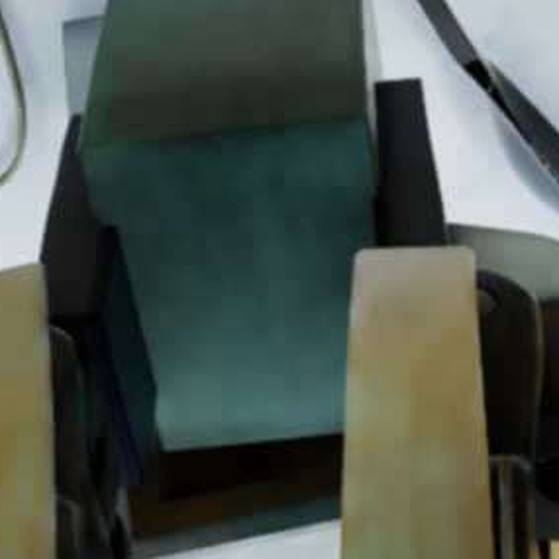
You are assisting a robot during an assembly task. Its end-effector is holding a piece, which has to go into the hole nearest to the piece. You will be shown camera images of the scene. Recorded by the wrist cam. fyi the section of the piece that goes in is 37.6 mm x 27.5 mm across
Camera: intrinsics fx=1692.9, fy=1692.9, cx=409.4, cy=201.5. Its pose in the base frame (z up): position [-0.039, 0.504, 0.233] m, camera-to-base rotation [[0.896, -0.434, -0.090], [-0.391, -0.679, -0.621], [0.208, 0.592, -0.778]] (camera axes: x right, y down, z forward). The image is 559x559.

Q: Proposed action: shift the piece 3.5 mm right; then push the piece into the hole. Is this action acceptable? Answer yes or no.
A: No. That move goes the wrong way. Tilt the piece's back end 2.7 degrees closer to the camera, pivoting on its leading end. Roll it 9.5 degrees counterclockwise, as seen from its back end. Move the piece 3.5 mm left. Then slide it straight in.
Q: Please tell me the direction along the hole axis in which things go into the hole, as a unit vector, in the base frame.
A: [-0.32, -0.95, 0.00]
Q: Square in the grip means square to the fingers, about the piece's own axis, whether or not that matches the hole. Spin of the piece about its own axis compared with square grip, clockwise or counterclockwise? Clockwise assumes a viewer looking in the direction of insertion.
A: Clockwise
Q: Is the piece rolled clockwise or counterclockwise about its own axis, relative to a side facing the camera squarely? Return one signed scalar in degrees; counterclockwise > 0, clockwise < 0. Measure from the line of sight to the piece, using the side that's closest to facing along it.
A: -8.8
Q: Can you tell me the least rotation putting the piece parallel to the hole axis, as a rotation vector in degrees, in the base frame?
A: [3, -1, -1]
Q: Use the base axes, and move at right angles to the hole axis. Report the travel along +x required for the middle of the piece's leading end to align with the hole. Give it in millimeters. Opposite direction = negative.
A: -3.3
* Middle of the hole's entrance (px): (264, 358)
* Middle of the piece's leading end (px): (290, 332)
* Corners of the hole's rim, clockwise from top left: (132, 277), (355, 234), (415, 449), (157, 503)
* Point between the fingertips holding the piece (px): (261, 170)
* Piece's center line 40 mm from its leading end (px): (230, 31)
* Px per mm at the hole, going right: 8.7
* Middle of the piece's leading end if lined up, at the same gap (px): (260, 338)
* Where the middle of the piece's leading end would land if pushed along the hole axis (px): (293, 352)
